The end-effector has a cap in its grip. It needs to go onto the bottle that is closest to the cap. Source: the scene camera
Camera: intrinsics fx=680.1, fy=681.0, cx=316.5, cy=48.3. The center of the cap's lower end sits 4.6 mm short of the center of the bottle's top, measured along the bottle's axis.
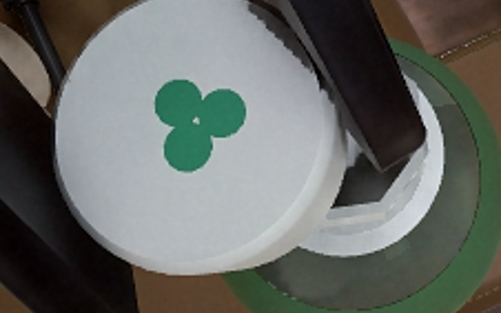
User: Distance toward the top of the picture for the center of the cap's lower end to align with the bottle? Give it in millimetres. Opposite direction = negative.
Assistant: +2.9

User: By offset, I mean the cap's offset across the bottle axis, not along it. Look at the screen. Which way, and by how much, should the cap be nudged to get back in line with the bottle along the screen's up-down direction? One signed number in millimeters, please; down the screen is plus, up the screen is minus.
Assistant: -2.9 mm
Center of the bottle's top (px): (337, 129)
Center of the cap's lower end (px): (229, 146)
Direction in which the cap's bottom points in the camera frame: [0.10, 0.28, 0.95]
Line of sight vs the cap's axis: 16 deg
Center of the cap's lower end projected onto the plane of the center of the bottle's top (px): (236, 152)
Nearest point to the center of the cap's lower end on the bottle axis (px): (335, 122)
